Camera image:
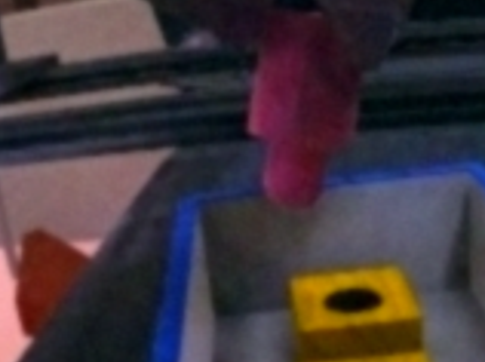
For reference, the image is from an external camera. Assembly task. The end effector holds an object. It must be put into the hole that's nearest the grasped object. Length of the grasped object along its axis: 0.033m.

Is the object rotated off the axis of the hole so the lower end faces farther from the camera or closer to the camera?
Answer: Closer
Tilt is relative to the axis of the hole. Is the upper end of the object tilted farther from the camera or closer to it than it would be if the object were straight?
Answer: farther
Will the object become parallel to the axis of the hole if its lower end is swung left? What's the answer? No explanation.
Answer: No
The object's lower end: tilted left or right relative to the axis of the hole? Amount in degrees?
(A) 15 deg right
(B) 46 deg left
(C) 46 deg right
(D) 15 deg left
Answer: D
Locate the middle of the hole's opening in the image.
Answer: (352, 296)
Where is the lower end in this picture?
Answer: (289, 203)
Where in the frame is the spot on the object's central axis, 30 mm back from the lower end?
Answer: (315, 33)
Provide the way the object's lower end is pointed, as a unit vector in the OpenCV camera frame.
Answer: [-0.10, 0.94, 0.31]
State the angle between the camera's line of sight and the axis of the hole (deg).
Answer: 64 deg
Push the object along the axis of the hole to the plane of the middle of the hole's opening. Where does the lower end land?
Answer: (299, 301)
